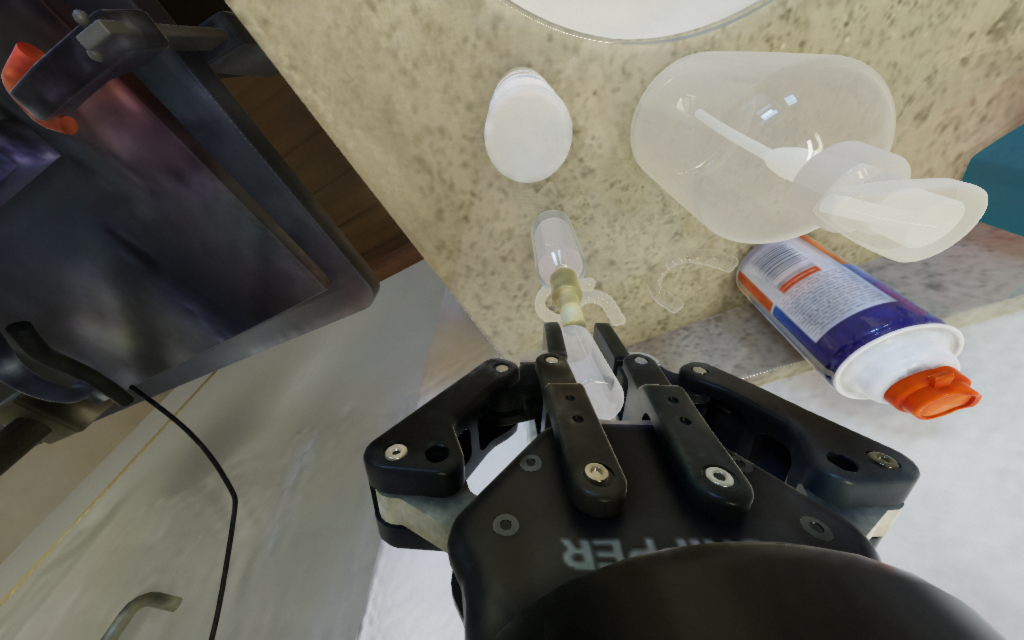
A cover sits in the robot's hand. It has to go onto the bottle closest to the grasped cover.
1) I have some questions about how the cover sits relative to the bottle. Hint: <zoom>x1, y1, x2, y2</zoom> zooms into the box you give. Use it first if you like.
<zoom>490, 310, 620, 440</zoom>
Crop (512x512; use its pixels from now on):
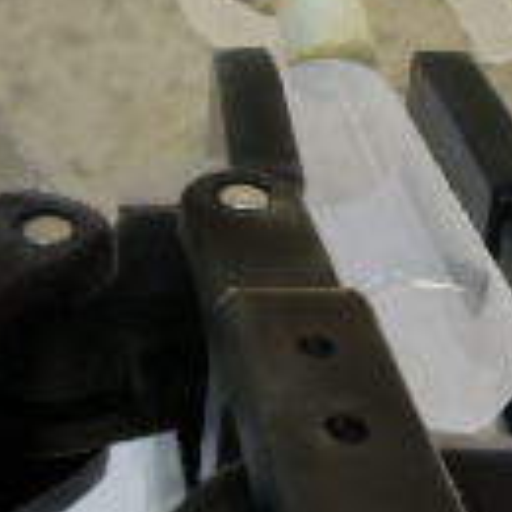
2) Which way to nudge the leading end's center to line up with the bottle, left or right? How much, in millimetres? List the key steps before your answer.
Leading end at (323, 135), bottle at (333, 72)
Gap along the axis ≈ 9.3 mm
Pushed straight on, it lands at (314, 88)
Its miss has a component of 22.2 px left
Scale that way ≈ 7.49 px/mm
Offset = 22.2 / 7.49 = 3.0 mm
Answer: 3.0 mm right
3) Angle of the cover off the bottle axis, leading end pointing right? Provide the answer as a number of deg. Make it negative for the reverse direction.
-5
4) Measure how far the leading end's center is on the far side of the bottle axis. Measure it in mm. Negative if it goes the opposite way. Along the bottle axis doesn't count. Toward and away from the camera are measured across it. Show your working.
Leading end at (323, 135), bottle at (333, 72)
Gap along the axis ≈ 9.3 mm
Pushed straight on, it lands at (314, 88)
Its miss has a component of 11.7 px away from the camera
Scale that way ≈ 5.56 px/mm
Offset = 11.7 / 5.56 = 2.1 mm
Answer: 2.1
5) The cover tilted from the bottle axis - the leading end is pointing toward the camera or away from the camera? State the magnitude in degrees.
20° away
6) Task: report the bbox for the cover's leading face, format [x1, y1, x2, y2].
[242, 59, 405, 208]
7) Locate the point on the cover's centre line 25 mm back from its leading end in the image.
(361, 217)
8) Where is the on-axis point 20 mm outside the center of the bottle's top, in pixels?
(357, 177)
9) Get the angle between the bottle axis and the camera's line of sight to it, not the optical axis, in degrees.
41
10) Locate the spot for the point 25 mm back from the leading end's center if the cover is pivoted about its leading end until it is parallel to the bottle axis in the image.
(354, 281)
